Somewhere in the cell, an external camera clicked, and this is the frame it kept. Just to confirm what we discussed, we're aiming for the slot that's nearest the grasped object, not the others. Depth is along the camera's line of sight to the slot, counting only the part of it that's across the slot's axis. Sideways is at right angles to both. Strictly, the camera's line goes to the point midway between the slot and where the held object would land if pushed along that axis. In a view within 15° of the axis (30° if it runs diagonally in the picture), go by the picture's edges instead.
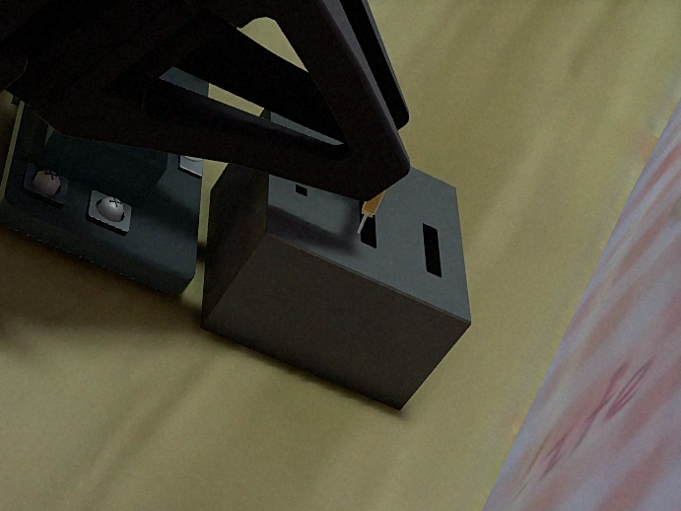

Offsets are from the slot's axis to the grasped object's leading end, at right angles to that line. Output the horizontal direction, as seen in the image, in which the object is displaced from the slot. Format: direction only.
left
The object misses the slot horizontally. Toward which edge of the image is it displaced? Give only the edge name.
left
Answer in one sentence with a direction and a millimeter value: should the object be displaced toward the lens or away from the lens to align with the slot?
It should be displaced 3 mm away from the lens.
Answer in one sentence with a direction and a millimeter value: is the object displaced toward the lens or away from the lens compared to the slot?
It is displaced 3 mm toward the lens.
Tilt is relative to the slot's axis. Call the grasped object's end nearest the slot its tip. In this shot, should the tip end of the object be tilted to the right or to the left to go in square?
It should be tilted to the left.
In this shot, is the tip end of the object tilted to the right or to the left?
It's tilted to the right.
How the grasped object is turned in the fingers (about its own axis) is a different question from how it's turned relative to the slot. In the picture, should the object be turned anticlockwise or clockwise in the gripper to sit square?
anticlockwise
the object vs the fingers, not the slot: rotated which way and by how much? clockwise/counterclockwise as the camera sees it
clockwise, 12°
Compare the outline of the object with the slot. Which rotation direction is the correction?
Counterclockwise
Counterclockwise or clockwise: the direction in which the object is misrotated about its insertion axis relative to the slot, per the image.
clockwise
